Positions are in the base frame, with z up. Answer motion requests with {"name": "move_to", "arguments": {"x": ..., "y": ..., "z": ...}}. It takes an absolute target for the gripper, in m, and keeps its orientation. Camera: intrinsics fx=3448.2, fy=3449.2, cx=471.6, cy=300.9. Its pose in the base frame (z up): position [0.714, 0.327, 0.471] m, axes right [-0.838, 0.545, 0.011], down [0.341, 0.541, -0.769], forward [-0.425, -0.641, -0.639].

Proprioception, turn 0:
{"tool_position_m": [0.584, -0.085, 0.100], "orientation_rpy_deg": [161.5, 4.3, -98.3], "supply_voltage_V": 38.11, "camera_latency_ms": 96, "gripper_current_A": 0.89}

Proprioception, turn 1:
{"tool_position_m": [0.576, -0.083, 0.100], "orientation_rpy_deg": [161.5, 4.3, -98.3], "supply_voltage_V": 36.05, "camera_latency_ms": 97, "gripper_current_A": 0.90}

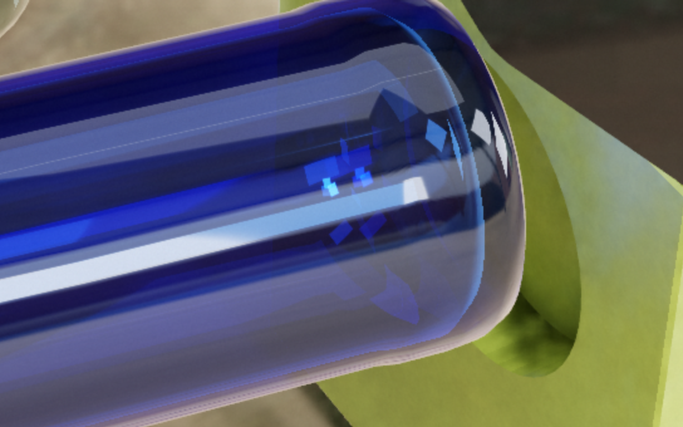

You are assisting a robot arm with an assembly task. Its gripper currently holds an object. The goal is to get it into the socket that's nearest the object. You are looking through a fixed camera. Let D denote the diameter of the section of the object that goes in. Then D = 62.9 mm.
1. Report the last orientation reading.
[161.5, 4.3, -98.3]
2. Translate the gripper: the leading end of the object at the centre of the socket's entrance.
{"name": "move_to", "arguments": {"x": 0.571, "y": -0.087, "z": 0.084}}
